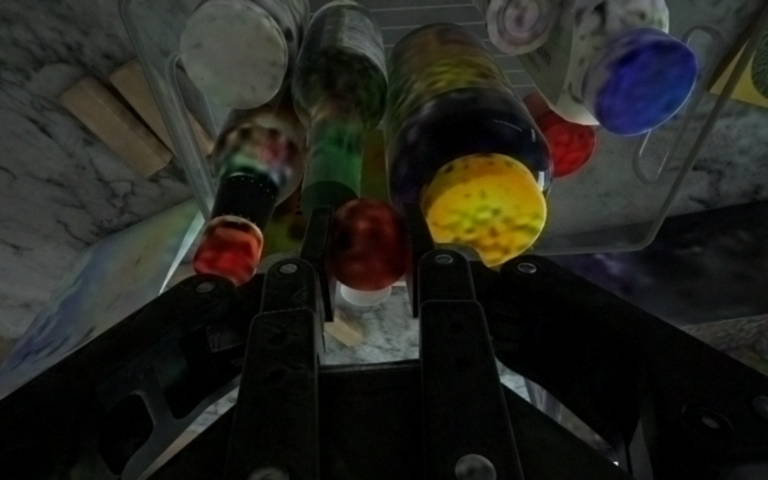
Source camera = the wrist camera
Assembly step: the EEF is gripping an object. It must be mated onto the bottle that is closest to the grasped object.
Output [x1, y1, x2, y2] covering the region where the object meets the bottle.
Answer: [280, 130, 490, 340]
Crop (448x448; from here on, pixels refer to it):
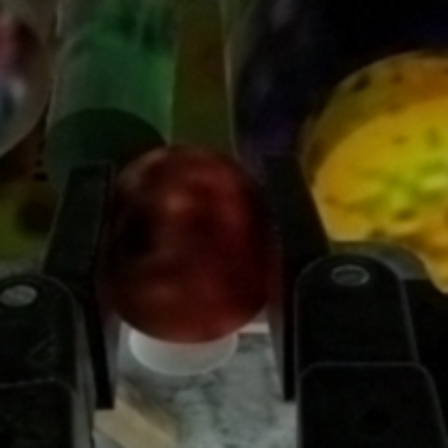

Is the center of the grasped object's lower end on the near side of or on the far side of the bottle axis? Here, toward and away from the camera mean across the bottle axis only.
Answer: far side

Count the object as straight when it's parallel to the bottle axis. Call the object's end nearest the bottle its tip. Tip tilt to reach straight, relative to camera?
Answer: 5° toward the camera.
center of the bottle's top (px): (106, 161)
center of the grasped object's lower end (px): (185, 210)
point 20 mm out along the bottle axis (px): (99, 244)

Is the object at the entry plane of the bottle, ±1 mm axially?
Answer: no
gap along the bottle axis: 10 mm
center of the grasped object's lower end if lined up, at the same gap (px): (103, 199)
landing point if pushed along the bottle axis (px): (185, 172)
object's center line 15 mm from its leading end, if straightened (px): (186, 277)
